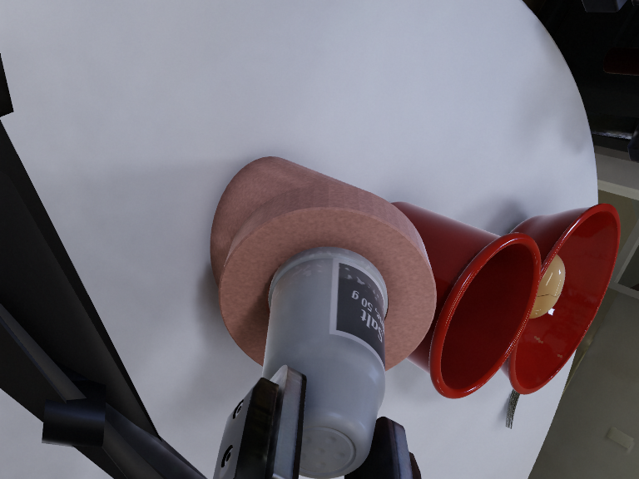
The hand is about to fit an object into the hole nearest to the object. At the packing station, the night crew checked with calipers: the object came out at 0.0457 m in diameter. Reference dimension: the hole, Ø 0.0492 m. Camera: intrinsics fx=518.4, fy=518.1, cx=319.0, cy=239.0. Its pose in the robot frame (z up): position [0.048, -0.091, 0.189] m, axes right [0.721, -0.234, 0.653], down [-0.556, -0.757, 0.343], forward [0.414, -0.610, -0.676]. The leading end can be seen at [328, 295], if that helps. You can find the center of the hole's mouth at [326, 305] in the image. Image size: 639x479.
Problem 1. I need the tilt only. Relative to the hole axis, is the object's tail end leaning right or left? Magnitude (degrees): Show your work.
Leading end at [328, 295]
50 mm back along its center line: [322, 390]
If it were straight, that would be at [326, 390]
The difference has a component of 3.8 px left
At about 3.24 px/mm, that's 3.8 / 3.24 = 1.2 mm
Its tail end leans asin(1.2 / 50) = 1° that way, so its leading end points right
=> Left, 1 deg

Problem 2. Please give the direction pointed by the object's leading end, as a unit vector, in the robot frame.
[0.67, -0.17, -0.73]

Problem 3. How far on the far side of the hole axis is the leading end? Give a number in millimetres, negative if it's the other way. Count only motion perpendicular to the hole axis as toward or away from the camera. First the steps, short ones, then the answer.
Leading end at [328, 295], hole at [326, 305]
Gap along the axis ≈ 1.6 mm
Pushed straight in, it lands at [328, 293]
Its miss has a component of 12.5 px towards the camera
Scale that way ≈ 2.05 px/mm
Offset = 12.5 / 2.05 = 6.1 mm
=> -6.1

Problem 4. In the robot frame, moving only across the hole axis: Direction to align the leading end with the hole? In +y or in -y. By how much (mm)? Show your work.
Move right ≈ -0.4 mm, along [0.70, -0.24, 0.67]
Move away from the camera ≈ 6.1 mm, along [-0.29, -0.96, -0.04]
y: -0.4 × -0.24 + 6.1 × -0.96 = -5.8 mm
=> -y, 5.8 mm

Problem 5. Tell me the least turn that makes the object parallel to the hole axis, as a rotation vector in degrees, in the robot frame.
[0, 1, 0]

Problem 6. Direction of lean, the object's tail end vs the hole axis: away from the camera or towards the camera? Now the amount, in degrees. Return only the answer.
0 deg

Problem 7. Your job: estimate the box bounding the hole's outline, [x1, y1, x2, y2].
[265, 252, 388, 352]

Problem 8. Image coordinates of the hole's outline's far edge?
[326, 352]

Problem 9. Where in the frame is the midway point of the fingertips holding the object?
[325, 411]

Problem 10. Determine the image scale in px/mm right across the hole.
2.5

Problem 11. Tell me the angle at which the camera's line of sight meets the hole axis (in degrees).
37 deg

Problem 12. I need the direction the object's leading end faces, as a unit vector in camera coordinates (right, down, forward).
[0.05, -0.49, 0.87]
